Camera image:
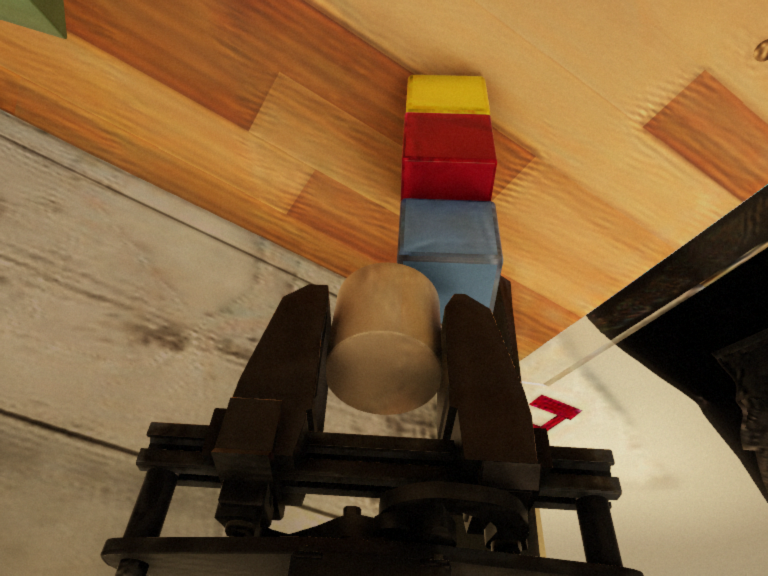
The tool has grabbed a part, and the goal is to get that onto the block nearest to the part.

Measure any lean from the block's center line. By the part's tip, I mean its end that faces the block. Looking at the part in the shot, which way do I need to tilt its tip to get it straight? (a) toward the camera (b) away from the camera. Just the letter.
a

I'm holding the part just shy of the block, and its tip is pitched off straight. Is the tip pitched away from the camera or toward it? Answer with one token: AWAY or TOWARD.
AWAY

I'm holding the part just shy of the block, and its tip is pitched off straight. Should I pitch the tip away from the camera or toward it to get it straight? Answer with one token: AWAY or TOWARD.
TOWARD

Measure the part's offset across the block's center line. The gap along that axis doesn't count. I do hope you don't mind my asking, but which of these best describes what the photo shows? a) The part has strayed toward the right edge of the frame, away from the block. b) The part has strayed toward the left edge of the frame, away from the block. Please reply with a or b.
b

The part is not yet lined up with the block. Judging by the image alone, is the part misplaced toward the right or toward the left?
Toward the left

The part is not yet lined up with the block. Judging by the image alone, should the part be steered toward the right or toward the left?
Toward the right

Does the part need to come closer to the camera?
No.

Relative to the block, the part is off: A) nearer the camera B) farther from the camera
A

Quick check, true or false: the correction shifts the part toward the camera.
False
